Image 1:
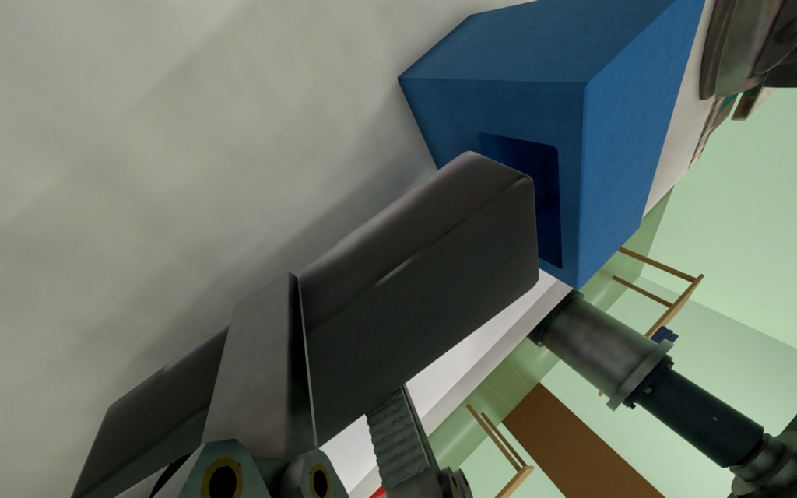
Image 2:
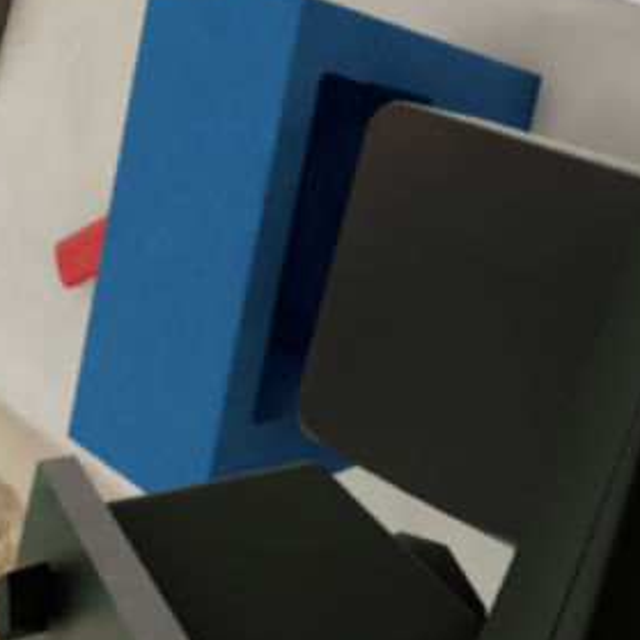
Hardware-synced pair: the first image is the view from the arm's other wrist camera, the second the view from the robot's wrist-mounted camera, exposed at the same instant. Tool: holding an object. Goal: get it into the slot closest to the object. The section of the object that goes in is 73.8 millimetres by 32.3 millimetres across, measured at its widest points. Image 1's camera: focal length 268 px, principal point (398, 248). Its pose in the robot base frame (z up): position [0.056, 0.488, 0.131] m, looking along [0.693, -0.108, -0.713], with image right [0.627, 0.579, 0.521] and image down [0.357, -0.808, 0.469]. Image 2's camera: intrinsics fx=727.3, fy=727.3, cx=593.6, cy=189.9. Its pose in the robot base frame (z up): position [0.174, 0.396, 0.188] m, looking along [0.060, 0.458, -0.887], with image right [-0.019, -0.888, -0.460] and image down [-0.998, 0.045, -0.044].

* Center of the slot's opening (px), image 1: (523, 207)
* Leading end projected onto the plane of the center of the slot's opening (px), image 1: (524, 208)
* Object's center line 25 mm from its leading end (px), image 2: (468, 296)
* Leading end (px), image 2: (376, 259)
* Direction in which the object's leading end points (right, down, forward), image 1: [0.81, -0.58, 0.04]
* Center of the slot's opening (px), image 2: (350, 249)
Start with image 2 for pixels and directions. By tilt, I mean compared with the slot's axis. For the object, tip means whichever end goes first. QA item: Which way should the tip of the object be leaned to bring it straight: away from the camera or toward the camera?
The tip should be leaned 7.7° away from the camera.
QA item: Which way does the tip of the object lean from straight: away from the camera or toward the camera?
The tip leans 7.7° toward the camera.
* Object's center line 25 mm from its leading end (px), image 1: (468, 252)
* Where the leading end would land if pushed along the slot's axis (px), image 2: (349, 249)
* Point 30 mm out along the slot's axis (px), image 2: (449, 286)
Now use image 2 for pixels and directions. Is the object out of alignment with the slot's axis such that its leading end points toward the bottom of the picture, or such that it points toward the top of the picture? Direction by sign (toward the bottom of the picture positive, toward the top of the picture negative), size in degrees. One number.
-1.4
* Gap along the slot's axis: 9 mm
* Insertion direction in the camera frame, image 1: [0.73, -0.68, 0.08]
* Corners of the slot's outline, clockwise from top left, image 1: (475, 129), (557, 146), (562, 270), (506, 239)
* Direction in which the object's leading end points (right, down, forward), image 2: [-0.89, -0.29, 0.34]
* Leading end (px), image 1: (511, 220)
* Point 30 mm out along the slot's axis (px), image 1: (478, 251)
